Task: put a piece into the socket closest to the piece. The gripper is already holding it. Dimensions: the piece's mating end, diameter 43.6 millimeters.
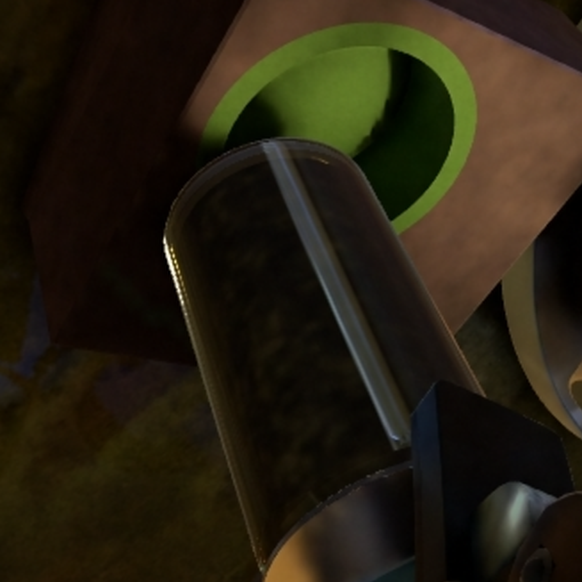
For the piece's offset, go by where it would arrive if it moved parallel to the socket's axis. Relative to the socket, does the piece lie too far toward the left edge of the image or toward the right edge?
It lies too far toward the left edge.

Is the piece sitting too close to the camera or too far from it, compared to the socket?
Too far

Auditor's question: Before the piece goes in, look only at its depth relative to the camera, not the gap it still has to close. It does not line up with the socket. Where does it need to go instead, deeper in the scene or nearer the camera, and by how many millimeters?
Nearer the camera, 6.4 mm

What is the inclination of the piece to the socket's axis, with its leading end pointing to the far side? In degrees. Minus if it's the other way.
+0.9

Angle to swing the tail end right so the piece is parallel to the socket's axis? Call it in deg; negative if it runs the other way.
+0.2

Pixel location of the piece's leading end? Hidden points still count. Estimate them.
(267, 218)

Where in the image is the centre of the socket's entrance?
(340, 154)

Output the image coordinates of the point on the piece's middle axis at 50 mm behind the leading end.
(344, 402)

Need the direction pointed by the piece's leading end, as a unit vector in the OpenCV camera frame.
[-0.32, -0.67, 0.67]

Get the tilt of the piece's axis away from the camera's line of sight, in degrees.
43.2 degrees

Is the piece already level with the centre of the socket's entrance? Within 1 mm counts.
yes

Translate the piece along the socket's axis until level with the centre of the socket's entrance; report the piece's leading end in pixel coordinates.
(266, 215)

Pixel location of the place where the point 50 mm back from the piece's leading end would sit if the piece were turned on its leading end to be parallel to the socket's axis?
(346, 404)
